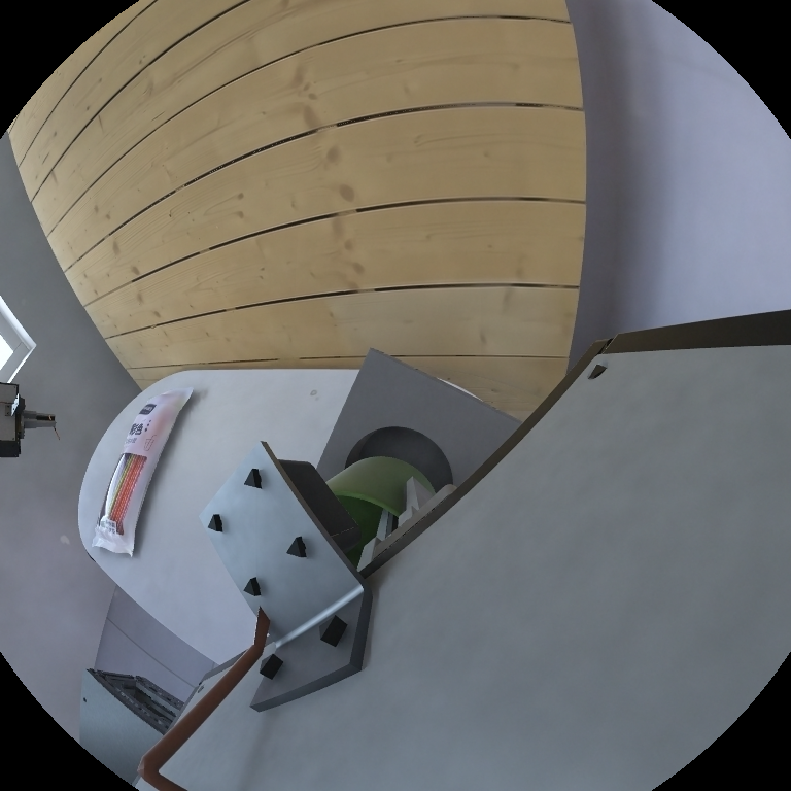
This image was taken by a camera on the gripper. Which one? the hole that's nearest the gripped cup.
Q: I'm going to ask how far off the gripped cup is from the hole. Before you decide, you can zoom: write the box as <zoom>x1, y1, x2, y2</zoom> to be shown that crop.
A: <zoom>270, 380, 490, 600</zoom>
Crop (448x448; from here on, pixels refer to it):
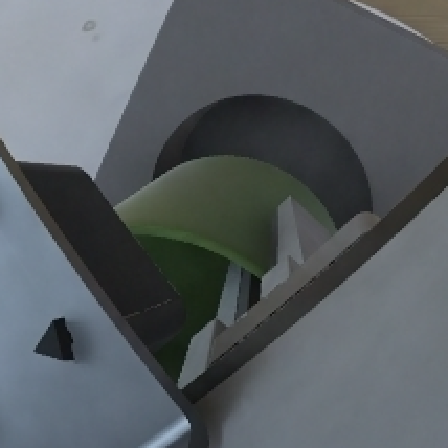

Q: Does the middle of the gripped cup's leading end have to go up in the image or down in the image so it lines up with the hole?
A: up

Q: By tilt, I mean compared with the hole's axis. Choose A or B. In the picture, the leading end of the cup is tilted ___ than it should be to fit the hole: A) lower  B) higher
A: A

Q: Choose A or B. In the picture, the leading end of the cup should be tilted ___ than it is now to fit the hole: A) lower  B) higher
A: B

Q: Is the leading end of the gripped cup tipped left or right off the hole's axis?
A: left

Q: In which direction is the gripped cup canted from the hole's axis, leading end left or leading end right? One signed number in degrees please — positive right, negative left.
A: -6

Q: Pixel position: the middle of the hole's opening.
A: (257, 208)

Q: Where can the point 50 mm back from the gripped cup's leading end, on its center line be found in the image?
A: (196, 323)

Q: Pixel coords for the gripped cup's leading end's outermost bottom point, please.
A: (230, 362)

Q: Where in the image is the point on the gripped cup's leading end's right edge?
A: (343, 269)

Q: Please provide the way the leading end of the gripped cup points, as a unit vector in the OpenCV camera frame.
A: [0.14, 0.02, 0.99]

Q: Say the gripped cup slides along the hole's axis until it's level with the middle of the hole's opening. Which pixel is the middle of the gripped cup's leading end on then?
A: (236, 256)
